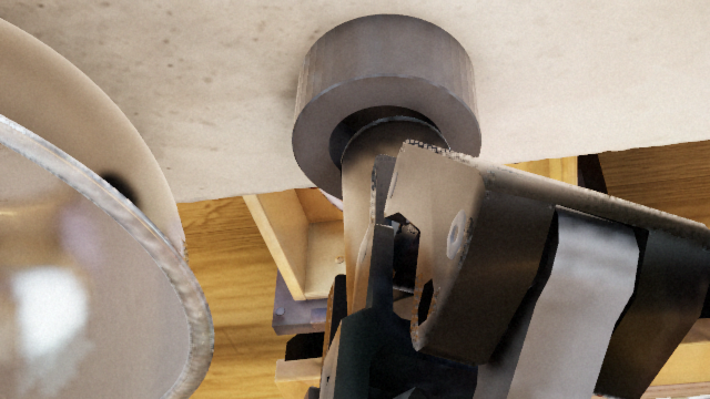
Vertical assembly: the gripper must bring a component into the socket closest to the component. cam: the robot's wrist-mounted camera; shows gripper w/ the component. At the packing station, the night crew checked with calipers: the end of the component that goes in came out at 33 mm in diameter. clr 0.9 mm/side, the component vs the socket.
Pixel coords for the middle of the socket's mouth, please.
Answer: (386, 148)
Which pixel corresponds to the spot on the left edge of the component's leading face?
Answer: (340, 168)
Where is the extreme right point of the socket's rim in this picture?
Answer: (444, 148)
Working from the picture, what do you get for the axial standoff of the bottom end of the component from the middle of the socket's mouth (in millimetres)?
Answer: 7.1 mm
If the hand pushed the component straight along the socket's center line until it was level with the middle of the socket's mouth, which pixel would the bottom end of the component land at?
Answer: (396, 149)
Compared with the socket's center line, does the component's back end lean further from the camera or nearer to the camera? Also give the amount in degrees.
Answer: nearer, 18 deg
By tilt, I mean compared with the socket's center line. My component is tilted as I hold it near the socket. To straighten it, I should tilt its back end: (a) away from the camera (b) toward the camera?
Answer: a
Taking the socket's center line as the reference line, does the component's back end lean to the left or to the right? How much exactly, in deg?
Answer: right, 5 deg
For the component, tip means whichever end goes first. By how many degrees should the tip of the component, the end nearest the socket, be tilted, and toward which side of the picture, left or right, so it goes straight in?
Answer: 5° to the right
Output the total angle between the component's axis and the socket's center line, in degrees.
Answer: 18 deg
